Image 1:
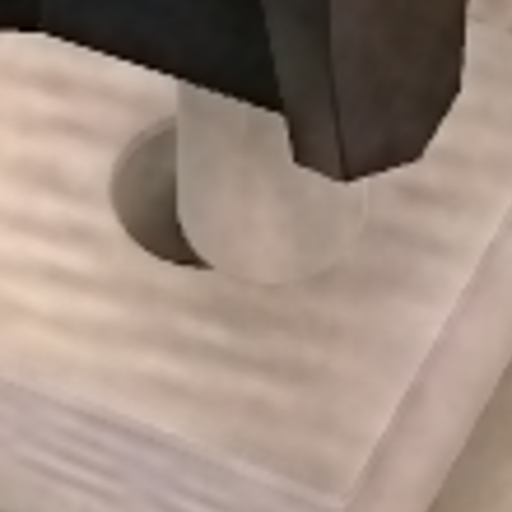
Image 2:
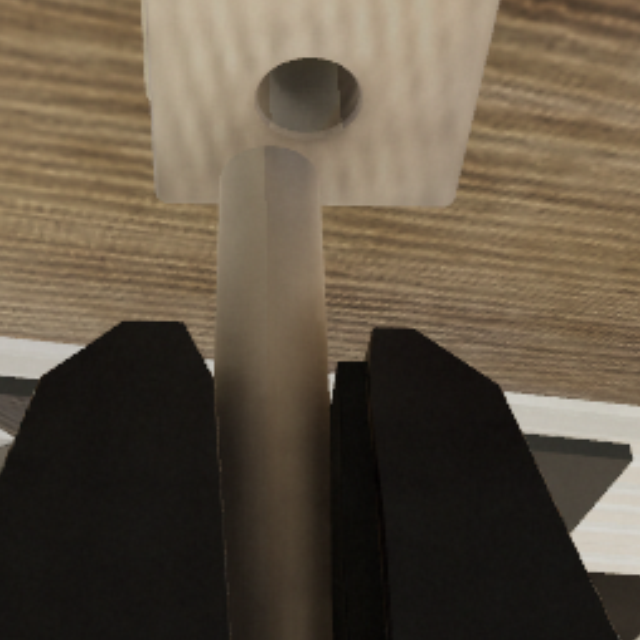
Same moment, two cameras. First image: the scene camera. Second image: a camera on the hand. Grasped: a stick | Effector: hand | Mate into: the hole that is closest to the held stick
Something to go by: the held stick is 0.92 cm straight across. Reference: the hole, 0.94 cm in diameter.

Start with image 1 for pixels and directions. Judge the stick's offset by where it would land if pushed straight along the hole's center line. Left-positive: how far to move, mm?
3.2 mm

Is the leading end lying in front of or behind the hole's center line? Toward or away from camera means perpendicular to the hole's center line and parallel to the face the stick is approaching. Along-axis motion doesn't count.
in front
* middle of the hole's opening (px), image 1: (208, 185)
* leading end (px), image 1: (271, 210)
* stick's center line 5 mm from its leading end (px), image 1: (273, 149)
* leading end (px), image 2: (269, 179)
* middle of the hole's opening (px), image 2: (308, 101)
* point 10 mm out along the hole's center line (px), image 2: (312, 178)
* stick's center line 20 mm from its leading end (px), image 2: (271, 355)
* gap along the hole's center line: 5.1 mm
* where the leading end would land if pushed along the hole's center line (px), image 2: (268, 141)
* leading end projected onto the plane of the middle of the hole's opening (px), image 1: (270, 271)

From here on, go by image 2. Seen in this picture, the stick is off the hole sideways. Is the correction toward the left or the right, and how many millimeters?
Toward the right, 3.9 mm
